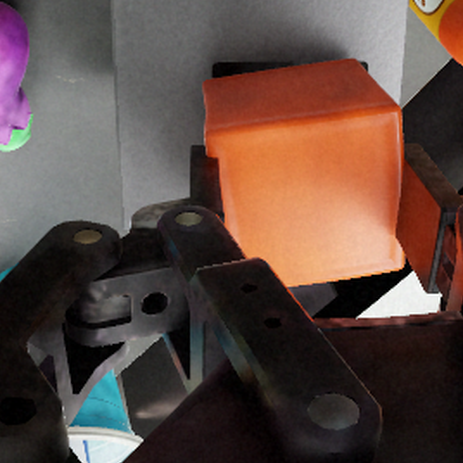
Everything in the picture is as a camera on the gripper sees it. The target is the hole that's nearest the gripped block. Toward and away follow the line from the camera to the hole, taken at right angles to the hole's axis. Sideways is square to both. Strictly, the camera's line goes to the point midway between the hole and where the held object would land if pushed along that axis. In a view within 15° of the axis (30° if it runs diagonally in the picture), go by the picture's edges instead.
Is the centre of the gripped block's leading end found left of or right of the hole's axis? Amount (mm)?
Left, 0.7 mm
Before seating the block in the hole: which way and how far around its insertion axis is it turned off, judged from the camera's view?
counterclockwise 8°
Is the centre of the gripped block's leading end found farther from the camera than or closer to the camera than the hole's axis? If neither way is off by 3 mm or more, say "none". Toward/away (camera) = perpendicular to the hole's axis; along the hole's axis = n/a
none
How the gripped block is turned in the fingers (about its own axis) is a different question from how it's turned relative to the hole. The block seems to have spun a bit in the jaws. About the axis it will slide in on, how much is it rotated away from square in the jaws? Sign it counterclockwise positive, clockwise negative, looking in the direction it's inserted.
8°
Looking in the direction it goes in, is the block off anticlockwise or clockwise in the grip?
anticlockwise
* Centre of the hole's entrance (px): [288, 134]
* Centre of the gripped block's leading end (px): [287, 138]
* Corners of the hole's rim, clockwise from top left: [210, 61], [369, 61], [357, 201], [210, 203]
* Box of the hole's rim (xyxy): [210, 61, 369, 203]
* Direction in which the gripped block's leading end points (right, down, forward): [-0.01, -0.35, 0.94]
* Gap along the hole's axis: 2.0 mm
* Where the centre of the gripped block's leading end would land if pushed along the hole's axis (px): [286, 136]
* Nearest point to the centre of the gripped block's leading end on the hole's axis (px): [289, 137]
